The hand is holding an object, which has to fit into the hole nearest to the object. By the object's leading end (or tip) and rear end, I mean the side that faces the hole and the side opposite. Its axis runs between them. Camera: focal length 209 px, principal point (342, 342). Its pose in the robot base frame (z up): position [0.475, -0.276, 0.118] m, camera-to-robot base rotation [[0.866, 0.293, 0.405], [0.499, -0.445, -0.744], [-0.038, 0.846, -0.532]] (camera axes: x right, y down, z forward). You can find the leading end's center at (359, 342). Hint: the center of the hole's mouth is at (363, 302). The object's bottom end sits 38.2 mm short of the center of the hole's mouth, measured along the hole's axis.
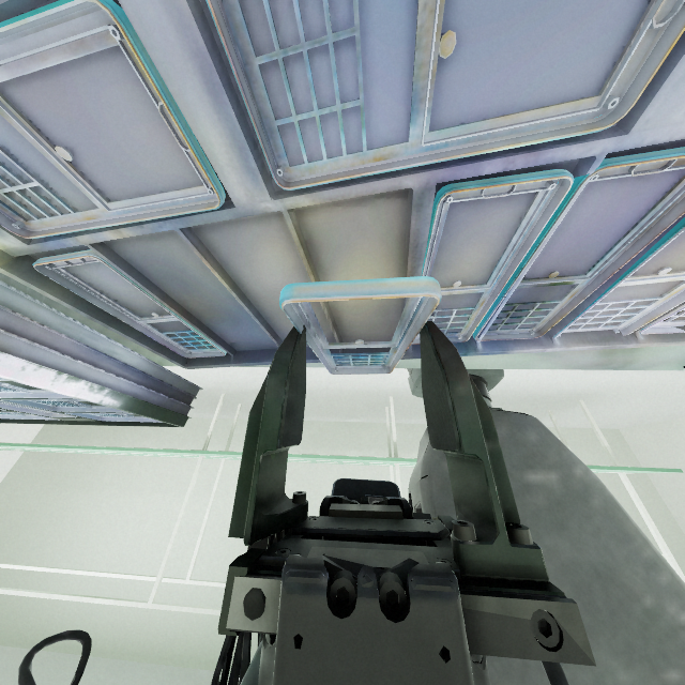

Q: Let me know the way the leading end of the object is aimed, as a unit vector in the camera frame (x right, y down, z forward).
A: [0.00, -0.94, 0.33]
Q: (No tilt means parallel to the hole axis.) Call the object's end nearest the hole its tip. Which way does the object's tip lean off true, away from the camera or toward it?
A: Toward
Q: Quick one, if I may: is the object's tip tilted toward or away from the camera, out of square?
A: Toward
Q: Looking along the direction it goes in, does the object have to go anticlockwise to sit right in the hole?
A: Yes
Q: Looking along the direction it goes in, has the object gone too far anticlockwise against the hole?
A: No
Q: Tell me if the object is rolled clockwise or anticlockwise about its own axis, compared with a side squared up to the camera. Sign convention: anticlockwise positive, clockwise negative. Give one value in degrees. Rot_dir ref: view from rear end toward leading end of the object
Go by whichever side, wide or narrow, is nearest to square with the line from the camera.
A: +0.1
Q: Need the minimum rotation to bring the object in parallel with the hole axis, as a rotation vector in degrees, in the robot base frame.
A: [-10, -8, 0]
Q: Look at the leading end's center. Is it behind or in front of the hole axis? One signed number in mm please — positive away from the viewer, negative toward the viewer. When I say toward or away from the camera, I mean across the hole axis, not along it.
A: -5.6
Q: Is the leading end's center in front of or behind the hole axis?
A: In front
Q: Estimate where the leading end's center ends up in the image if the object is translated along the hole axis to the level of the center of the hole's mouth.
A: (359, 297)
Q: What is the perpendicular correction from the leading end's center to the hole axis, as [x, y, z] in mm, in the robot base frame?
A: [5.9, -2.8, 0.0]
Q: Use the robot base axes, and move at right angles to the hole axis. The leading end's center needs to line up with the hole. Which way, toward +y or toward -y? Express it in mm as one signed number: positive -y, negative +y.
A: +2.8
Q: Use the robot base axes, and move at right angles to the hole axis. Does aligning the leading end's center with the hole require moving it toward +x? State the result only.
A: Yes
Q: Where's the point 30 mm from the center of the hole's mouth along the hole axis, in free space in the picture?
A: (364, 336)
